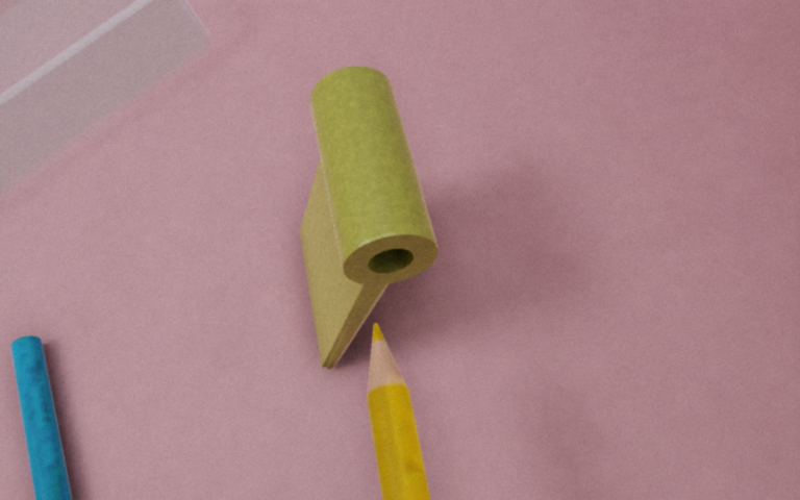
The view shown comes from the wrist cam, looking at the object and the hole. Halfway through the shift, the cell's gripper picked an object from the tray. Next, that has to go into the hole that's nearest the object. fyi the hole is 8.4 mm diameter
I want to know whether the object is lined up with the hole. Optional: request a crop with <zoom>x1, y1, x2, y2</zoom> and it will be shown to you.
<zoom>220, 160, 560, 500</zoom>
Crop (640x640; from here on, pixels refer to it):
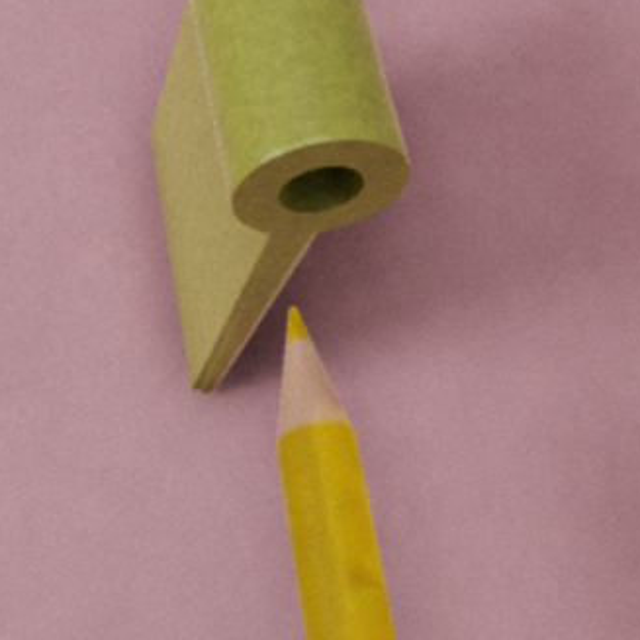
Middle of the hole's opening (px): [321, 190]
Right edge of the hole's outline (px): [365, 180]
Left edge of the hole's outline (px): [277, 200]
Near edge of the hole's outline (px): [317, 168]
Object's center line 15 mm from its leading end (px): [319, 457]
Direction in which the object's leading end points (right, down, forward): [-0.18, -0.82, 0.54]
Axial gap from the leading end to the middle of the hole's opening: 8.6 mm
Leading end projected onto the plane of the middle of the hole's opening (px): [276, 230]
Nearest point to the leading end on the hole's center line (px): [340, 270]
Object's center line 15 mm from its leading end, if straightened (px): [324, 459]
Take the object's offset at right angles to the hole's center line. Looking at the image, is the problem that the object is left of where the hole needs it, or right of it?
It's left of it.
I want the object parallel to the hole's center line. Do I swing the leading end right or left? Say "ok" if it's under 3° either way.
ok
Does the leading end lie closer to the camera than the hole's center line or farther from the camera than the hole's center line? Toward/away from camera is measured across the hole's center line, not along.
Farther
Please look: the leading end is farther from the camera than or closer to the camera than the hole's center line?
Farther
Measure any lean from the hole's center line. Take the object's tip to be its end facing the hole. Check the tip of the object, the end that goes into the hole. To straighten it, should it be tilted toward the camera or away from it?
Toward the camera
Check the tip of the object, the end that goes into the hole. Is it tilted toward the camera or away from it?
Away from it
